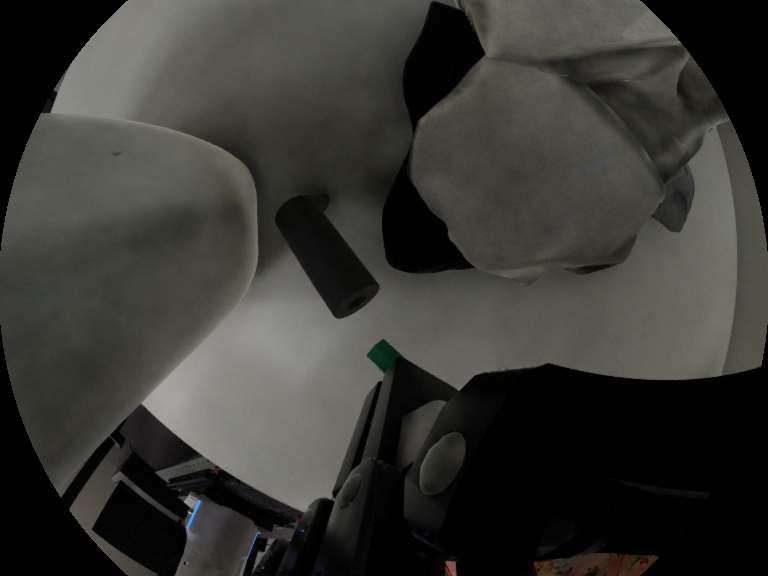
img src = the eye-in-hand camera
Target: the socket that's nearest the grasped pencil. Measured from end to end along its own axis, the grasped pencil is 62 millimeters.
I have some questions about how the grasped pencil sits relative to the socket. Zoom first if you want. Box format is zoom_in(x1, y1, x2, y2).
zoom_in(290, 270, 410, 390)
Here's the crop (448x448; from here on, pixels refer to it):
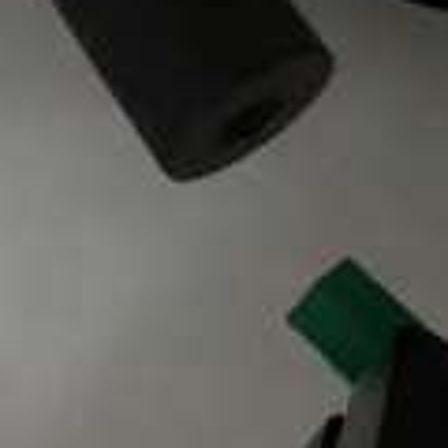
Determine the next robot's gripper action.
Swing the grasped pencil's rear end 11° left and 2° away from the camera, pivoting on its leading end. Shift the grasped pencil 4.3 mm right and 9.7 mm away from the camera. Then push it straight in.
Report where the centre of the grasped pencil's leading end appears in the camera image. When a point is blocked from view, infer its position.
(316, 291)
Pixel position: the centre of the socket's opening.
(252, 120)
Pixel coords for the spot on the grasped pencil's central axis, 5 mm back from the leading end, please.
(361, 332)
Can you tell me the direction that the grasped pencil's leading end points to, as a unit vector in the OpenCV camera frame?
[-0.73, -0.63, 0.29]
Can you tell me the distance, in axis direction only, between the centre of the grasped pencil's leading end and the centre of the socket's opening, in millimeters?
18.1 mm
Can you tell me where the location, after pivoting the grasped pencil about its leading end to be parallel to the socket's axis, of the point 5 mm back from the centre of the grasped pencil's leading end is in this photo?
(352, 340)
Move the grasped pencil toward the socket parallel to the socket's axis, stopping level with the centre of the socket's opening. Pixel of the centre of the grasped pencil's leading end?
(194, 120)
